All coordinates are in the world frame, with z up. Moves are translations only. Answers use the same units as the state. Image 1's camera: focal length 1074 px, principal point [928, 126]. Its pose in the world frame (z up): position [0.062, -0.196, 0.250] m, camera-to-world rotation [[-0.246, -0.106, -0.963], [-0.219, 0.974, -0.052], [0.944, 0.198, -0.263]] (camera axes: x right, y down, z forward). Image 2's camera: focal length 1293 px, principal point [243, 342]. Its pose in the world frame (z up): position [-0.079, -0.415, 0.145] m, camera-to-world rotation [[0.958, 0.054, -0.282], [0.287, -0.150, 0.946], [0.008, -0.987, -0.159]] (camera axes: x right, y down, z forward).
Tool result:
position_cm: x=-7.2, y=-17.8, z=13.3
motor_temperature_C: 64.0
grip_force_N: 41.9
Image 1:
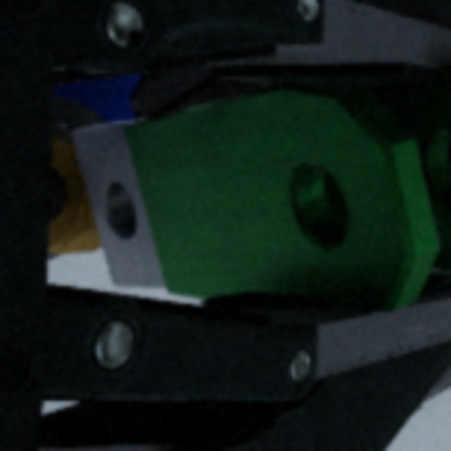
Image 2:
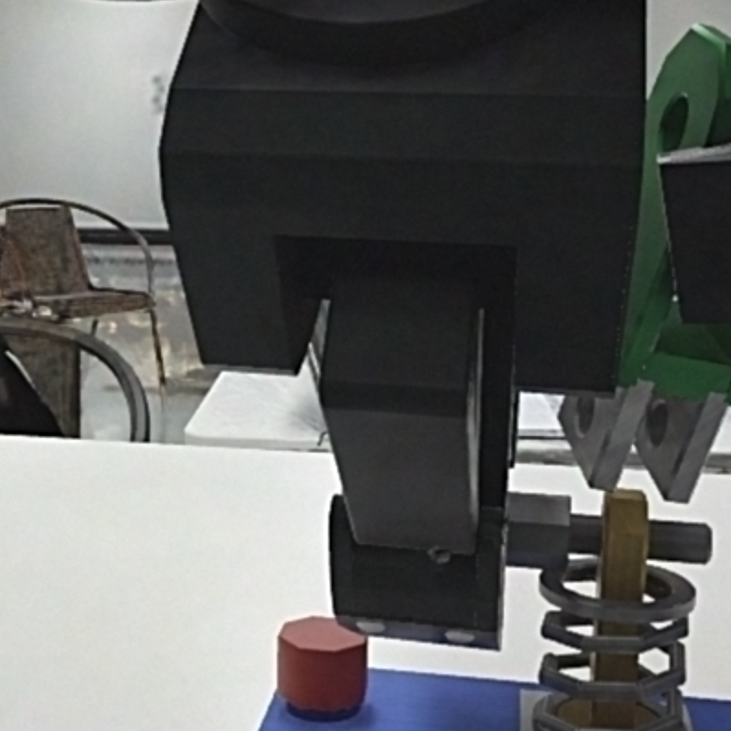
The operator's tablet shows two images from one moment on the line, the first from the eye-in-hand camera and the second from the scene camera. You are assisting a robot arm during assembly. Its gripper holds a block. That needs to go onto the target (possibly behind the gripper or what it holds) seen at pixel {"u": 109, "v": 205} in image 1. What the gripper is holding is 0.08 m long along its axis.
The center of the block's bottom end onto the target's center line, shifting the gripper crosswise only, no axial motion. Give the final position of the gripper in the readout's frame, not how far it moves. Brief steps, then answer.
Now at x=-7.2, y=-17.8, z=13.3
Move by x=0.2, y=0.4, z=0.0
x: -7.2 + 0.2 = -7.0
y: -17.8 + 0.4 = -17.4
z: 13.3 + 0.0 = 13.3
=> x=-7.0, y=-17.4, z=13.3
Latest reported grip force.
41.9 N
